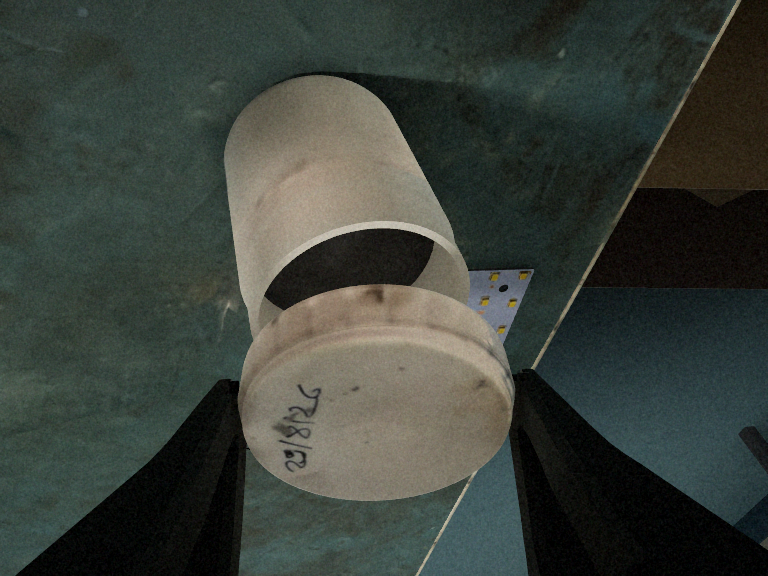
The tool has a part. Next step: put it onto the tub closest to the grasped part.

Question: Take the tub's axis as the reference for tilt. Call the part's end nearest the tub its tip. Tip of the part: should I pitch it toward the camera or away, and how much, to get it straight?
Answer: Toward, 3.3°
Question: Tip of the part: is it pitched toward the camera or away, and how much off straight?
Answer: Away, 3.3°
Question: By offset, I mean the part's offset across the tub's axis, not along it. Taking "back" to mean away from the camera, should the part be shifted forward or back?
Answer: forward
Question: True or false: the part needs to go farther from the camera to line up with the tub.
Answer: False
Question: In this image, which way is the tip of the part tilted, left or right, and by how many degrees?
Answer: Right, 11.1 degrees
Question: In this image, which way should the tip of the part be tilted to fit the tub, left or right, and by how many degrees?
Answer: Left, 11.1 degrees
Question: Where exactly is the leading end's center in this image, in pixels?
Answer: (375, 378)
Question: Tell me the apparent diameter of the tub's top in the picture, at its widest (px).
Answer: 226 px
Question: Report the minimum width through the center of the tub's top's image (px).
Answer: 154 px
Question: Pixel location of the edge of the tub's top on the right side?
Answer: (470, 277)
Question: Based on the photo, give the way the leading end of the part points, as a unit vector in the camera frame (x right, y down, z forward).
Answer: [-0.05, -0.68, 0.73]
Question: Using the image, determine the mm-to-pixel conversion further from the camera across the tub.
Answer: 2.9
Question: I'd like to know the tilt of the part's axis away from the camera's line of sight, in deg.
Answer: 50.4 deg
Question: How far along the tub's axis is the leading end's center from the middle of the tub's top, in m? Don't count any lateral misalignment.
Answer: 0.010 m
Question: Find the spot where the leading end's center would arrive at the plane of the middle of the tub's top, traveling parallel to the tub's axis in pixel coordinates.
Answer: (365, 346)
